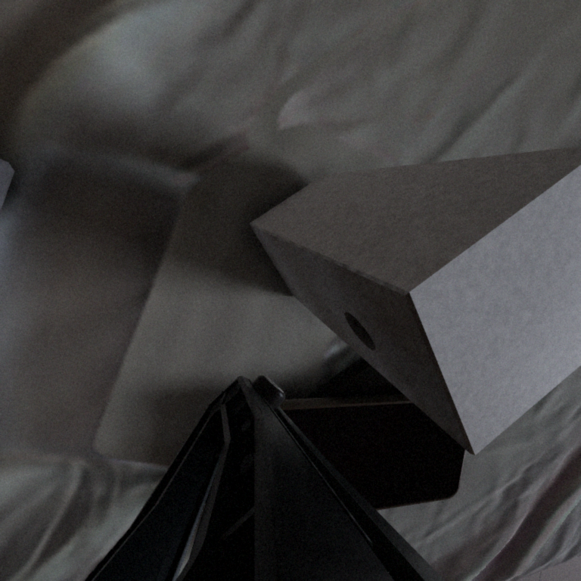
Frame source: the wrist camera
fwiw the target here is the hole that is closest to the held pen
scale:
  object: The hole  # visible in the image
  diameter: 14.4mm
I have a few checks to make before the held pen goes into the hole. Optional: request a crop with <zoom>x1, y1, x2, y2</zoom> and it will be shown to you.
<zoom>230, 290, 400, 460</zoom>
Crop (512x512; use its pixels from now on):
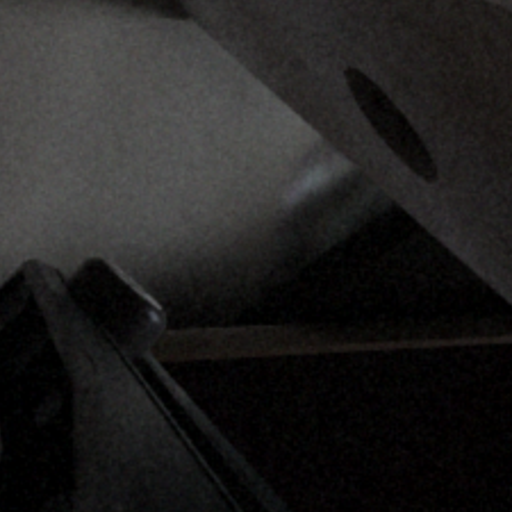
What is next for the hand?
Tilt the held pen's rear end 15° up in the image, pivoting on its leading end. Move the held pen 2 mm down in the image and 2 mm away from the camera. Then push it straight in.
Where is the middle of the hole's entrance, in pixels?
x=389, y=124
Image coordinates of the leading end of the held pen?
x=132, y=284
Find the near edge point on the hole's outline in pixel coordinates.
x=404, y=115
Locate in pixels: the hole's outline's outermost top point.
x=345, y=67
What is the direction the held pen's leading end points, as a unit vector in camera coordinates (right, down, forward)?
[0.64, -0.74, 0.18]
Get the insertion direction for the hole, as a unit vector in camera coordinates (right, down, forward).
[0.81, -0.57, 0.12]
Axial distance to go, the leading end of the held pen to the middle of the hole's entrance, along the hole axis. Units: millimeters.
29 mm
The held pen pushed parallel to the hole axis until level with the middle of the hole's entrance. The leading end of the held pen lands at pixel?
x=378, y=102
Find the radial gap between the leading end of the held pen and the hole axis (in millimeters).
3 mm
